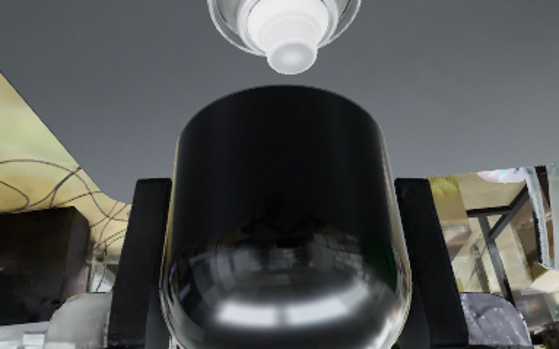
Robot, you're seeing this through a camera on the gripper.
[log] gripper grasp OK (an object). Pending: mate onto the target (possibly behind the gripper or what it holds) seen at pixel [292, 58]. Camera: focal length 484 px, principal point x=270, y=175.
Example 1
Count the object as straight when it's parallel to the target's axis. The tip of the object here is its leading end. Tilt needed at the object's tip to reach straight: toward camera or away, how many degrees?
Toward, 7°
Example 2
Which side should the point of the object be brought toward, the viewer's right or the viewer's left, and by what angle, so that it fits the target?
The viewer's left, 3°
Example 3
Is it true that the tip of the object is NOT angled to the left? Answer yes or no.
yes
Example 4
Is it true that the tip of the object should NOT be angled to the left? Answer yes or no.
no
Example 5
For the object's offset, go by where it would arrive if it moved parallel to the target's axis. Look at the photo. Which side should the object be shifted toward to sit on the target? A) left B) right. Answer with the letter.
B
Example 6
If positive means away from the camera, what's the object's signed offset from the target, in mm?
-4.0 mm
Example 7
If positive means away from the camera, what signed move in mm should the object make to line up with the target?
+4.0 mm
